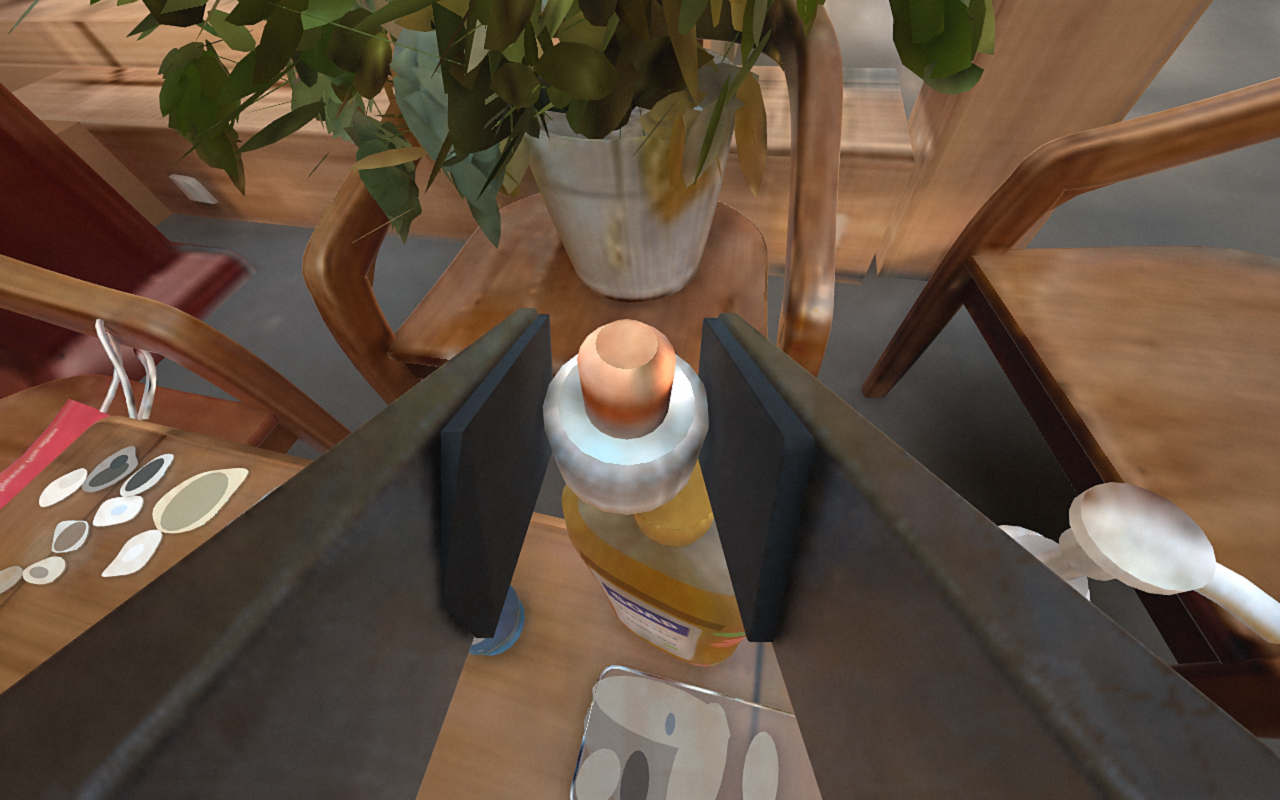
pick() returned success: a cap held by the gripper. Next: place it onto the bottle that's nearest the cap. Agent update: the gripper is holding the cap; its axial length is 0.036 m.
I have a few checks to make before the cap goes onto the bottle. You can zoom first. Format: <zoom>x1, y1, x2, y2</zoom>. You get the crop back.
<zoom>430, 230, 860, 660</zoom>
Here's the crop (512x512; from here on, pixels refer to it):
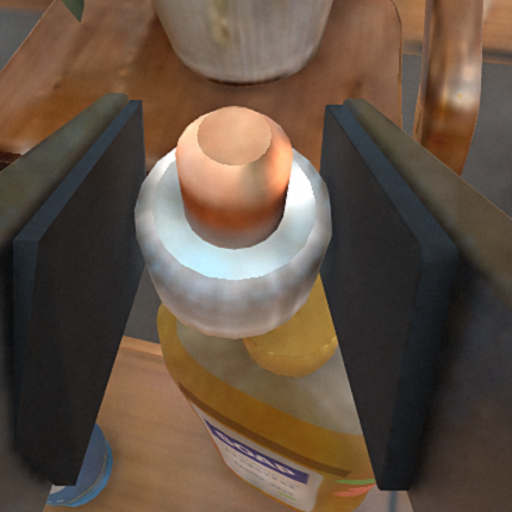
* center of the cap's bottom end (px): [234, 255]
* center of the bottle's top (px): [290, 302]
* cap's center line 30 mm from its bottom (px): [234, 162]
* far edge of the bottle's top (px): [285, 255]
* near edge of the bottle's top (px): [296, 356]
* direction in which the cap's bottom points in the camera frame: [-0.03, 0.50, 0.86]
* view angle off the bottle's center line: 24°
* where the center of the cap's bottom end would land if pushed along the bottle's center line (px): [245, 315]

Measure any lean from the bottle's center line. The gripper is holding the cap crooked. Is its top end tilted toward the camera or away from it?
toward

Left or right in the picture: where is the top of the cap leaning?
Right

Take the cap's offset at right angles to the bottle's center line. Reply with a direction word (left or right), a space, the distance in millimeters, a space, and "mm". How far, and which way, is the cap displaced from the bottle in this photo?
left 10.6 mm

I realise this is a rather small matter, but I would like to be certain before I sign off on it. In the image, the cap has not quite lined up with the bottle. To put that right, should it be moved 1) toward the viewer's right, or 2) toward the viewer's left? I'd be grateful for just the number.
1

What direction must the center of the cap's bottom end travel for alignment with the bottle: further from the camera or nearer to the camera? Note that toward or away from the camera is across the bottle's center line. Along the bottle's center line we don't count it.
further

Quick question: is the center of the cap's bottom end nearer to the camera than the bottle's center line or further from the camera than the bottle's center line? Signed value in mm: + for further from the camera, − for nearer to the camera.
-2.3
